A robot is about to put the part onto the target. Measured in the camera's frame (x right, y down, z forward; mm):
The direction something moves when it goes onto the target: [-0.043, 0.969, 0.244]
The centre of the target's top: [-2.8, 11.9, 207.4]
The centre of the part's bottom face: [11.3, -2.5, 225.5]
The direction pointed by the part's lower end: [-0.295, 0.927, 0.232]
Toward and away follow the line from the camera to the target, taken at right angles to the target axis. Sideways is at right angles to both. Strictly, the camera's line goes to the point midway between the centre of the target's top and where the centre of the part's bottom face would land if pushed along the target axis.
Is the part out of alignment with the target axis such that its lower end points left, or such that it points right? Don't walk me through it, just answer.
Left

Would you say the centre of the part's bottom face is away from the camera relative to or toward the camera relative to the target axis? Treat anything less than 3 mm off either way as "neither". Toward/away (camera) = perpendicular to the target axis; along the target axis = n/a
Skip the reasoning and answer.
Away

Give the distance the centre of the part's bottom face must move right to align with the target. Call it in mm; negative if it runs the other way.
-13.0

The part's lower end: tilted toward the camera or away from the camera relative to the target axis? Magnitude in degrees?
Toward, 0.5 degrees
